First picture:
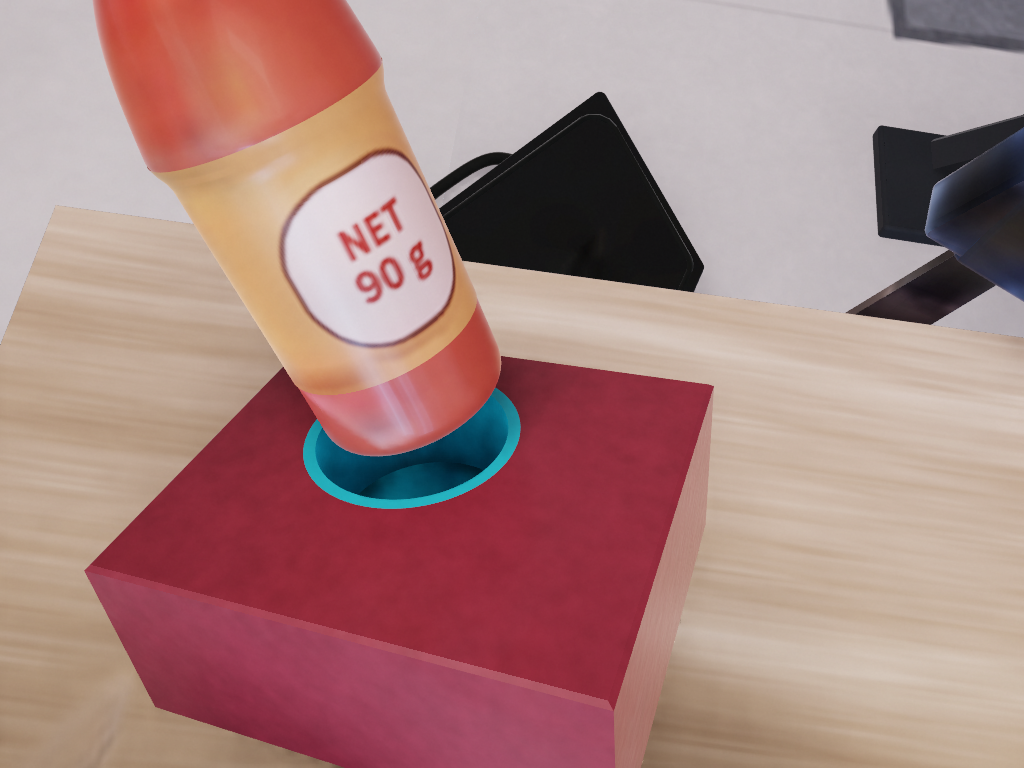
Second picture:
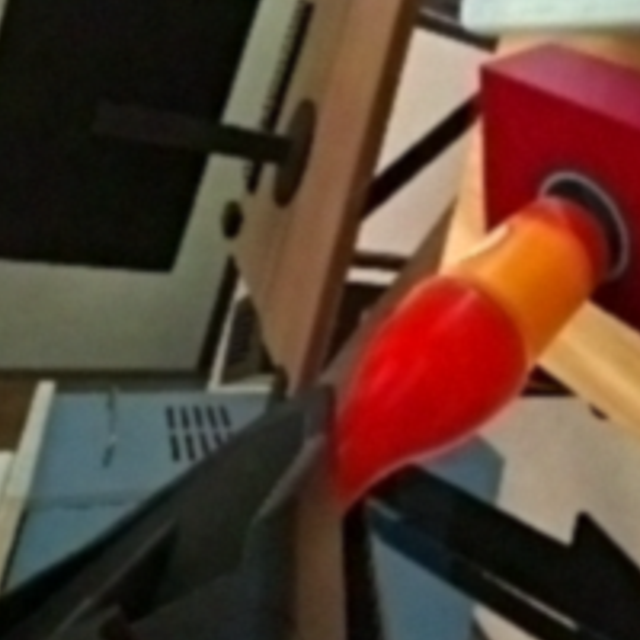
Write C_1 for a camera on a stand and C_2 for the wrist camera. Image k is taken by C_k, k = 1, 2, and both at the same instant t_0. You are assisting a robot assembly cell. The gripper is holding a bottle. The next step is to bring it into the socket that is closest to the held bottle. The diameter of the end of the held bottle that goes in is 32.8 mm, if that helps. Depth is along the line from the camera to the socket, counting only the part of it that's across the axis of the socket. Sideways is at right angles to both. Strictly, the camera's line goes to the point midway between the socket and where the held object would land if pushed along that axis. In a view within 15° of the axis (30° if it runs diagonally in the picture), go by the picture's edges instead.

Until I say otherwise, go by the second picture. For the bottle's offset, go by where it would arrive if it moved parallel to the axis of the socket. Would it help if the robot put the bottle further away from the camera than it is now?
No
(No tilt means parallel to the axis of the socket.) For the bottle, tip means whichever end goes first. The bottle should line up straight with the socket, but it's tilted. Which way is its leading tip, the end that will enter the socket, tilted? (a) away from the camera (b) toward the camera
a
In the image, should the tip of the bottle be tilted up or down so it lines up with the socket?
down
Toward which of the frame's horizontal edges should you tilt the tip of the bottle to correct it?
Toward the bottom edge
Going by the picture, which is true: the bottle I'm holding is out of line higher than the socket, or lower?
lower
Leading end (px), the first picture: (420, 402)
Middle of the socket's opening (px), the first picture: (412, 433)
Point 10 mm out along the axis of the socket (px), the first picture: (403, 386)
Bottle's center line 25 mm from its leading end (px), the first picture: (355, 279)
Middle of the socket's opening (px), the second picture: (580, 228)
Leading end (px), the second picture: (566, 240)
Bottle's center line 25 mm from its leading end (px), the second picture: (524, 281)
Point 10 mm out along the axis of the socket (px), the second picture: (558, 241)
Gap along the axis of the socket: 5.3 mm
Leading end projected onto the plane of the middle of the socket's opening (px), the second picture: (577, 232)
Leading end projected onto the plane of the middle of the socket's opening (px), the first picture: (424, 426)
